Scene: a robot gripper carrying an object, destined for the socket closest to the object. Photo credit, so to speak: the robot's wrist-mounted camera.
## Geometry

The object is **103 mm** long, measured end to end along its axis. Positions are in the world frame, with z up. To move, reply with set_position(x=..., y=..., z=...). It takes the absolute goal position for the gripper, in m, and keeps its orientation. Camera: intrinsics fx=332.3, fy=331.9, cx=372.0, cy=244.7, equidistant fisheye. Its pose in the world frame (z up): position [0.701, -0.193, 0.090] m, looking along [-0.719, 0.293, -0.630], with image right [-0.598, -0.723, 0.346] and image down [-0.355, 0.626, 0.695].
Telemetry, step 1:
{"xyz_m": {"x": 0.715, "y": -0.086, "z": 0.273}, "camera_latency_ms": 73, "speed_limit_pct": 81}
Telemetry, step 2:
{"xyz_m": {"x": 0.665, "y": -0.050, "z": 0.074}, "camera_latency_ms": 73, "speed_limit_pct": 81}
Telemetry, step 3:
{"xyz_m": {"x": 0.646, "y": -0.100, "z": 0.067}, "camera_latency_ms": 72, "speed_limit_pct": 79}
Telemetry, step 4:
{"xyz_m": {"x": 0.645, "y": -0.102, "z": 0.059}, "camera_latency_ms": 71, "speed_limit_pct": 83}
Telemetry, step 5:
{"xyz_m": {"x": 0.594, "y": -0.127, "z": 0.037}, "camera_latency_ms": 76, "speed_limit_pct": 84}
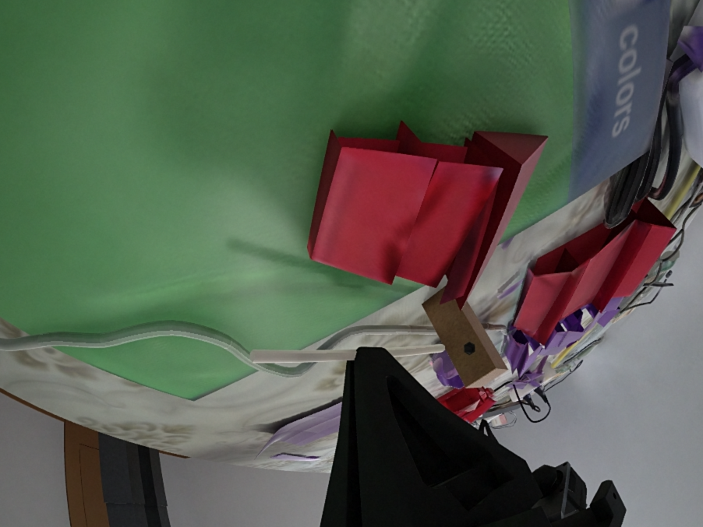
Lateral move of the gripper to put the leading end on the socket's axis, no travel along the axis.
set_position(x=0.594, y=-0.136, z=0.041)
